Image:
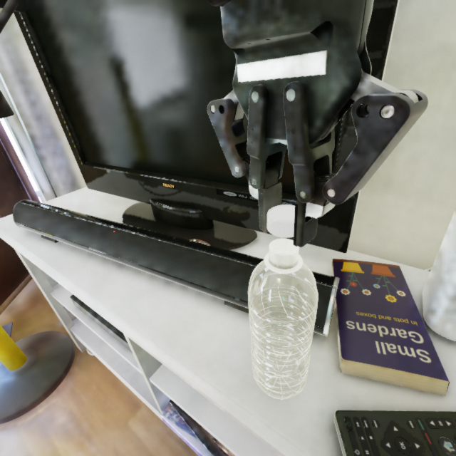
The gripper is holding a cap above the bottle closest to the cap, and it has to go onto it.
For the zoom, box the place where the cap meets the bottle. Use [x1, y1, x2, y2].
[240, 190, 340, 290]
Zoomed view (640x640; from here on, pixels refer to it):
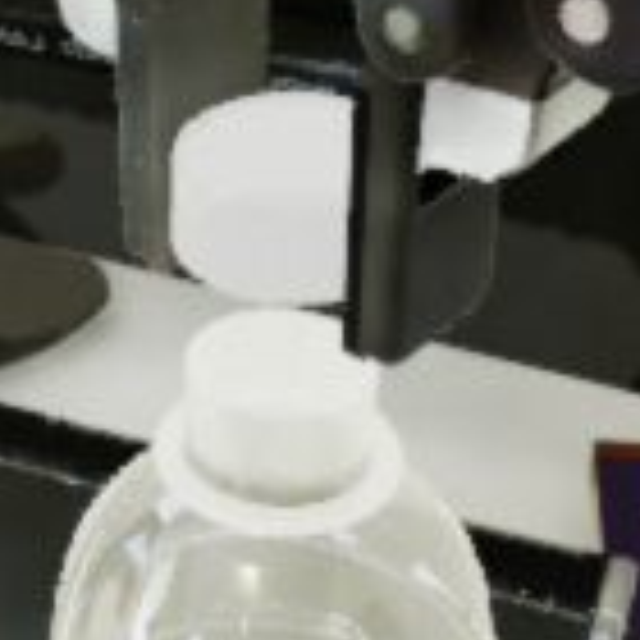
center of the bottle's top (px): (280, 360)
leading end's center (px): (291, 239)
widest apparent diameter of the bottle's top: 193 px
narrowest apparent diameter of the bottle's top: 109 px
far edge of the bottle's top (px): (282, 307)
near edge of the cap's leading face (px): (289, 305)
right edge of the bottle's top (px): (378, 365)
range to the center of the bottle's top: 20.9 cm
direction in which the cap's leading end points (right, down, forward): [0.09, 0.85, 0.52]
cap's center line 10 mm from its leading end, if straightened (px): (294, 168)
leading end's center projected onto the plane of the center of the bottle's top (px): (287, 351)
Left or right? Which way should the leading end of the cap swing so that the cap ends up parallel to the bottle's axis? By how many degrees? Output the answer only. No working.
0°
